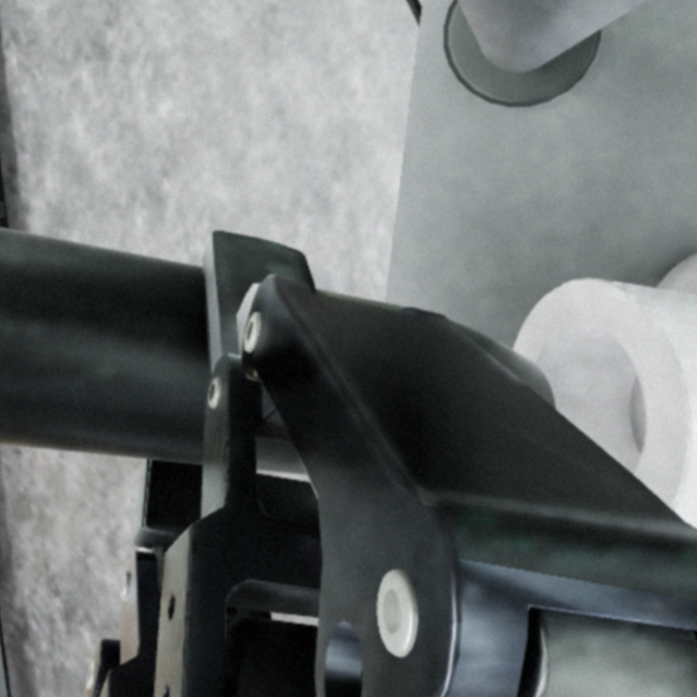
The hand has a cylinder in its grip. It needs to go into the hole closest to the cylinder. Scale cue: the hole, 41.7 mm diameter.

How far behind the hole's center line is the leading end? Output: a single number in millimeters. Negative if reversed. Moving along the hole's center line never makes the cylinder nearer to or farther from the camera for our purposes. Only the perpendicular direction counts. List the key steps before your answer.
Leading end at [522, 409], hole at [581, 407]
Gap along the axis ≈ 17.1 mm
Pushed straight in, it lands at [582, 416]
Its miss has a component of 1.0 px toward the viewer
Scale that way ≈ 2.8 px/mm
Offset = 1.0 / 2.8 = 0.4 mm
Answer: -0.4
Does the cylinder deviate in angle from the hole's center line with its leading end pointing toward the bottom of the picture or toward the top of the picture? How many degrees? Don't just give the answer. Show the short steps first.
Leading end at [522, 409]
50 mm back along its center line: [340, 383]
If it were straight, that would be at [330, 388]
The difference has a component of 5.6 px toward the top of the picture
At about 4.6 px/mm, that's 5.6 / 4.6 = 1.2 mm
Its back end leans asin(1.2 / 50) = 1° that way, so its leading end points toward the bottom of the picture
Answer: 1 degree down
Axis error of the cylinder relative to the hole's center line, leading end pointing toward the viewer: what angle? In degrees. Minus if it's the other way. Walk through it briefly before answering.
Leading end at [522, 409]
50 mm back along its center line: [340, 383]
If it were straight, that would be at [330, 388]
The difference has a component of 8.6 px toward the viewer
At about 1.65 px/mm, that's 8.6 / 1.65 = 5.2 mm
Its back end leans asin(5.2 / 50) = 6° that way, so its leading end points away from the viewer
Answer: -6
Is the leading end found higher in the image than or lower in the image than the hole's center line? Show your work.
Leading end at [522, 409], hole at [581, 407]
Gap along the axis ≈ 17.1 mm
Pushed straight in, it lands at [582, 416]
Its miss has a component of 9.4 px toward the bottom of the picture
Scale that way ≈ 4.21 px/mm
Offset = 9.4 / 4.21 = 2.2 mm
Answer: Lower
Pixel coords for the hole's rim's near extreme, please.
[646, 414]
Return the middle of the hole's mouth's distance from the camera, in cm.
20.8 cm
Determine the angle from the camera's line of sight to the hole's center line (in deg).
51
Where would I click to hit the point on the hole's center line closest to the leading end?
[521, 400]
